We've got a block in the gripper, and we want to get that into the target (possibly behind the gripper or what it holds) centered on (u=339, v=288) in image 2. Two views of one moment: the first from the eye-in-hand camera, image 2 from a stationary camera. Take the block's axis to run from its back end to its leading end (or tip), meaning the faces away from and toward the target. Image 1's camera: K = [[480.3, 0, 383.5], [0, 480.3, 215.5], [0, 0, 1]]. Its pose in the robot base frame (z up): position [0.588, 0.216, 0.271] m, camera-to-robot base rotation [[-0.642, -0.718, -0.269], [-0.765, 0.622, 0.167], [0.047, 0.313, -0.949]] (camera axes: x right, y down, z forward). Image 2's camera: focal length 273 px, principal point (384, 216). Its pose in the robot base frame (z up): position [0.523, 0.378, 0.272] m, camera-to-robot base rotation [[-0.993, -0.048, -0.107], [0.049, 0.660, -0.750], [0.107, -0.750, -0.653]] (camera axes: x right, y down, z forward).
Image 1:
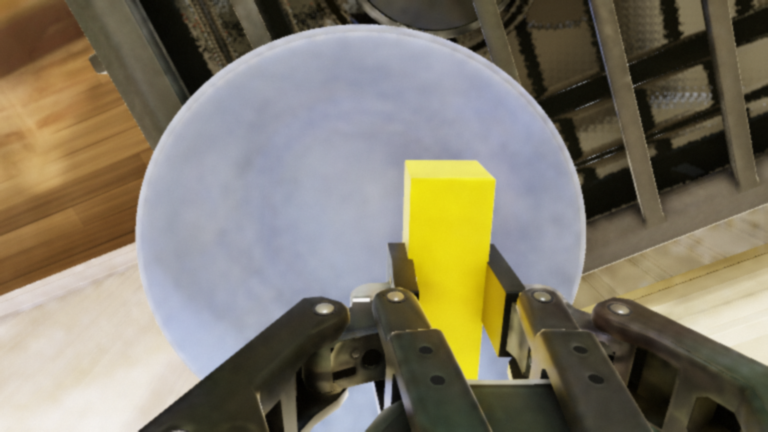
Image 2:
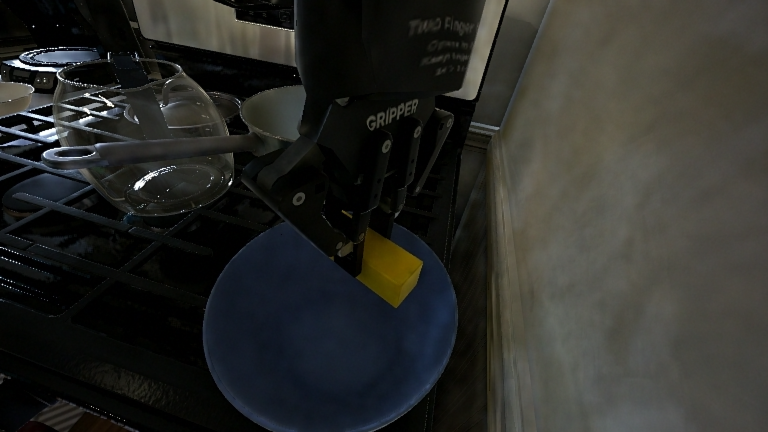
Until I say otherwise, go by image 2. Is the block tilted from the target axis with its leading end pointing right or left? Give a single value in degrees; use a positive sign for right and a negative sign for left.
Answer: 1
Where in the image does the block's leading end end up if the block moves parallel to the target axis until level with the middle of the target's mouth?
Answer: (364, 266)
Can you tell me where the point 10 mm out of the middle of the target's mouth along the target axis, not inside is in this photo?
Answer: (339, 279)
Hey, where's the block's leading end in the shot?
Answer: (364, 265)
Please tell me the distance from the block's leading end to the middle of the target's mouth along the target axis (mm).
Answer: 0.8 mm
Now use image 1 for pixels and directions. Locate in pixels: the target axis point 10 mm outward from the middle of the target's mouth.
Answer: (365, 275)
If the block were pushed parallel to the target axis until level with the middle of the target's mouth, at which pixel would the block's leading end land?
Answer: (435, 263)
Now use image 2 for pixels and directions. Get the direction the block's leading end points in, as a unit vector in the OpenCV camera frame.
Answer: [-0.10, 0.74, 0.67]
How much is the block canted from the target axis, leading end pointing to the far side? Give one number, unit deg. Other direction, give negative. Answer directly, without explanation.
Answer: 1
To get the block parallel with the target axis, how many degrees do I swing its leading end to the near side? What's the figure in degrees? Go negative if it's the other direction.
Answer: 1
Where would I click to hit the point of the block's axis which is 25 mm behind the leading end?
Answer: (365, 243)
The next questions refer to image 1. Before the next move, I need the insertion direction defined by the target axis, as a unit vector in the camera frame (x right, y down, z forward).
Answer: [-0.05, -0.31, 0.95]
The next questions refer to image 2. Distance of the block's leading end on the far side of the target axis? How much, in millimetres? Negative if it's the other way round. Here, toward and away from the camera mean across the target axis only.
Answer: 20.3
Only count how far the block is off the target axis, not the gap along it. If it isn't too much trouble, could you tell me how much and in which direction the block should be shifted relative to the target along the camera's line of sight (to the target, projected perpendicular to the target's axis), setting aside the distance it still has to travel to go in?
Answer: 20.3 mm toward the camera
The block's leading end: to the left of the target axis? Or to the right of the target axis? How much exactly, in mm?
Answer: Right, 17.3 mm
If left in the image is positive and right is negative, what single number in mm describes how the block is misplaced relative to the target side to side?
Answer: -17.3 mm
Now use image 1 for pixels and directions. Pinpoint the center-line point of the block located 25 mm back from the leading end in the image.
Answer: (445, 295)
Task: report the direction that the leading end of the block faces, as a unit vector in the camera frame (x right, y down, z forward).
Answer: [-0.03, -0.32, 0.95]
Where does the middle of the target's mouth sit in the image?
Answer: (365, 263)
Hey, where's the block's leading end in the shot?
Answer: (435, 264)
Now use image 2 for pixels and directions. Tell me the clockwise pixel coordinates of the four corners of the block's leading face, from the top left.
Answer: (315, 247), (338, 231), (416, 284), (396, 308)
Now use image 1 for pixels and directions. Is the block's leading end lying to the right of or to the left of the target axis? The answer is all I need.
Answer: Right
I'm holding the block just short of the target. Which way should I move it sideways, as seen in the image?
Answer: Left.
